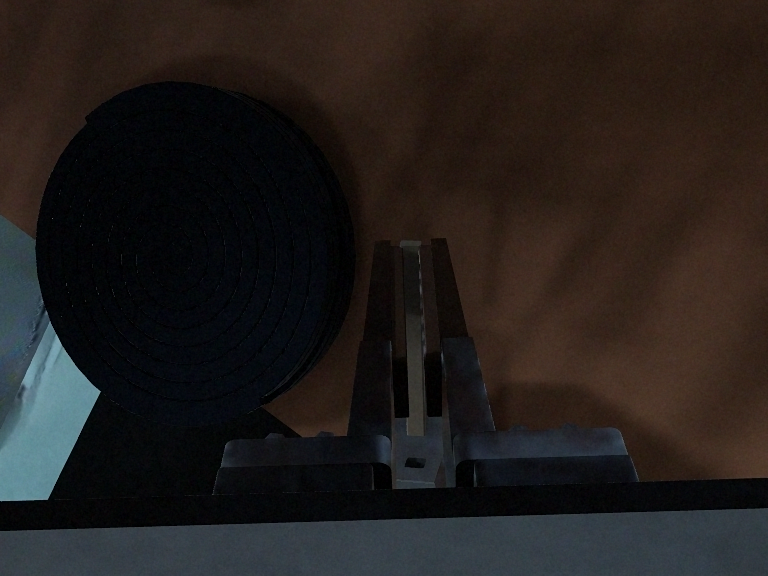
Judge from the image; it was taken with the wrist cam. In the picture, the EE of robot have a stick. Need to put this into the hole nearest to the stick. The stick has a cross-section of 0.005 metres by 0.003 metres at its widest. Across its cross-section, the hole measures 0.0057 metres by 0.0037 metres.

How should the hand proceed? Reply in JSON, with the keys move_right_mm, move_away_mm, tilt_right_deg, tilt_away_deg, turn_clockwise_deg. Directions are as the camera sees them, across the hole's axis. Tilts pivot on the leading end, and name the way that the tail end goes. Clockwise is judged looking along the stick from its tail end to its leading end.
{"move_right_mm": -2.4, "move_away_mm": -1.8, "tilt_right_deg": -10, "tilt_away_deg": -4, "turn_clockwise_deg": 10}
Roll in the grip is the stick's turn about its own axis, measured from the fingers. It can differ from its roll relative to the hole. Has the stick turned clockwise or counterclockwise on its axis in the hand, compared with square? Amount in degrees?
Clockwise, 8°
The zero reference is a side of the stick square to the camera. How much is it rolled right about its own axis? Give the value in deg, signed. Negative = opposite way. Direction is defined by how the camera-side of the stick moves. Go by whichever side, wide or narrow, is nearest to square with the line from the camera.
-7
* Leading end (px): (416, 432)
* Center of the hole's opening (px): (415, 462)
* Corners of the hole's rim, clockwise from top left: (407, 457), (427, 458), (423, 468), (403, 467)
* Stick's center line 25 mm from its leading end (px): (414, 354)
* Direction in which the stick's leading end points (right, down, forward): [0.04, 0.89, 0.46]
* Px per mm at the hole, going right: 3.6
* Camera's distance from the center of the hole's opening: 23.8 cm
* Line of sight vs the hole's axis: 46°
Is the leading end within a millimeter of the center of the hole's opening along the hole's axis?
No
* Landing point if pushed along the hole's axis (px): (422, 456)
